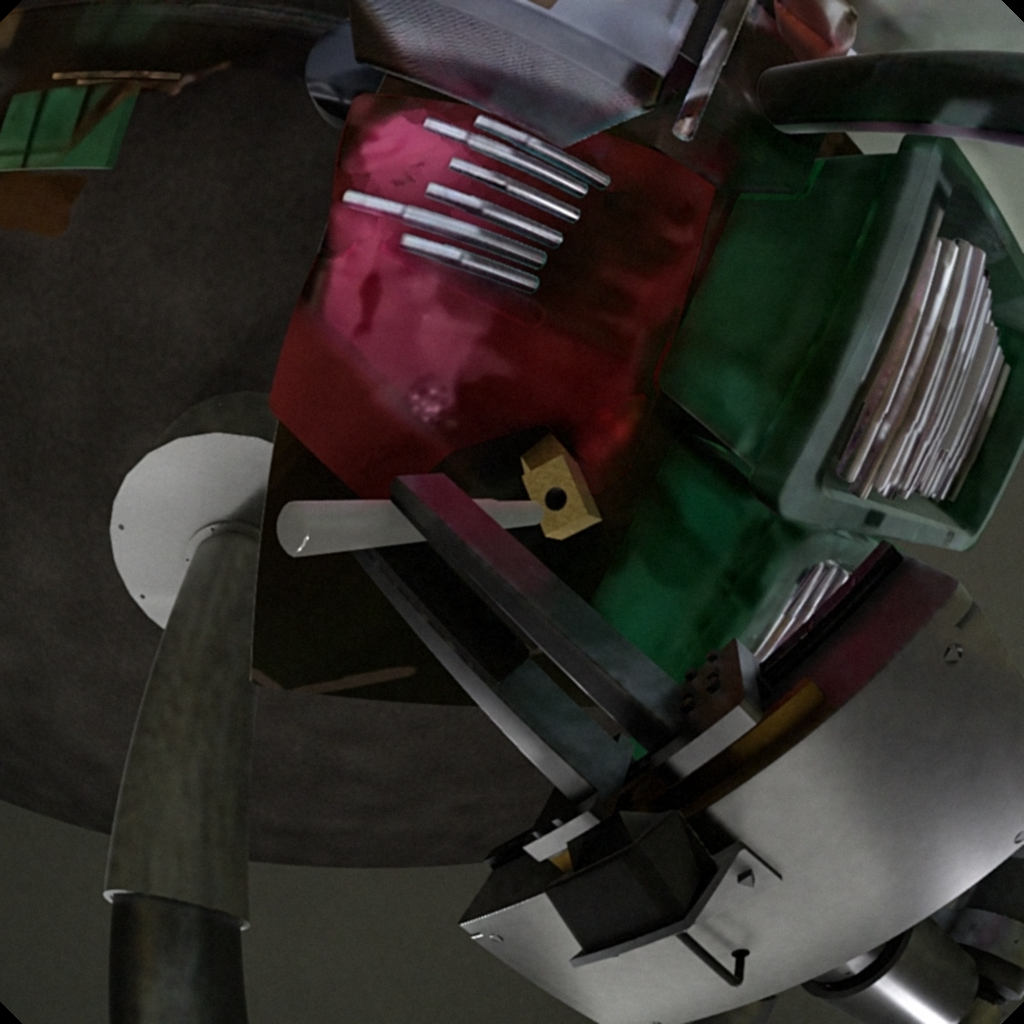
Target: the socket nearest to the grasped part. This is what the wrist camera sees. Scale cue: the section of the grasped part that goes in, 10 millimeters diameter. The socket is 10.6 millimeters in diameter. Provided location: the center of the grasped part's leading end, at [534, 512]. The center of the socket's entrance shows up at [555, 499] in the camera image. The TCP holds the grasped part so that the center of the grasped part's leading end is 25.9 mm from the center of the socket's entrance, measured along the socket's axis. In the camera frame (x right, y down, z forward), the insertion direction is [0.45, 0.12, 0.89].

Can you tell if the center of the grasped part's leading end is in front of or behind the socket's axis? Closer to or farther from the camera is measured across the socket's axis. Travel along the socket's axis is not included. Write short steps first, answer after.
Leading end at [534, 512], socket at [555, 499]
Gap along the axis ≈ 25.9 mm
Pushed straight in, it lands at [556, 519]
Its miss has a component of 7.6 px toward the viewer
Scale that way ≈ 1.97 px/mm
Offset = 7.6 / 1.97 = 3.9 mm
So: In front
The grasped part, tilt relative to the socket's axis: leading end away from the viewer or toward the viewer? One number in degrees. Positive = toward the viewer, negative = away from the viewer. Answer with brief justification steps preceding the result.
Leading end at [534, 512]
50 mm back along its center line: [472, 517]
If it were straight, that would be at [472, 494]
The difference has a component of 6.6 px toward the viewer
At about 2.58 px/mm, that's 6.6 / 2.58 = 2.6 mm
Its rear end leans asin(2.6 / 50) = 3° that way, so its leading end points away from the viewer
So: -3
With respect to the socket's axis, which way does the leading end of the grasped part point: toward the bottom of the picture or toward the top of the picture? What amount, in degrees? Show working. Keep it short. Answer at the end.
Leading end at [534, 512]
50 mm back along its center line: [472, 517]
If it were straight, that would be at [472, 494]
The difference has a component of 21.0 px toward the bottom of the picture
At about 3.04 px/mm, that's 21.0 / 3.04 = 6.9 mm
Its rear end leans asin(6.9 / 50) = 8° that way, so its leading end points toward the top of the picture
So: 8 degrees up
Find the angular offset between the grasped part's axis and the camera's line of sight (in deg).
24
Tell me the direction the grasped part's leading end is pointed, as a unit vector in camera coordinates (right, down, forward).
[0.44, -0.03, 0.90]
